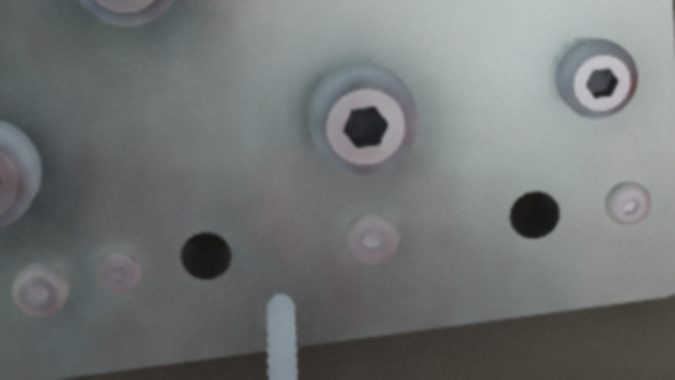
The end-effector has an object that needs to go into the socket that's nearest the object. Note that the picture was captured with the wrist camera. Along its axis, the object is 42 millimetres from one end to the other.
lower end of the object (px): (280, 303)
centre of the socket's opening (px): (206, 256)
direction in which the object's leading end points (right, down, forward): [-0.03, -0.44, 0.90]
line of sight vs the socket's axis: 23 deg
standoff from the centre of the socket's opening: 6.6 mm
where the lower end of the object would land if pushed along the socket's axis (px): (279, 279)

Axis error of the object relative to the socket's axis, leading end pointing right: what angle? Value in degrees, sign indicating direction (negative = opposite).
0

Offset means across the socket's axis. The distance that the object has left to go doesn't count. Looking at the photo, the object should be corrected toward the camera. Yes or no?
Yes

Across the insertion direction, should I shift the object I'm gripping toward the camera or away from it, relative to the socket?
I should shift it toward the camera.

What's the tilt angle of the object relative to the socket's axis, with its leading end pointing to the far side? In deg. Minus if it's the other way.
-11

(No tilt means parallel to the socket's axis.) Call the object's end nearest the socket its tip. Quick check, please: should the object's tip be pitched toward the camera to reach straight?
No
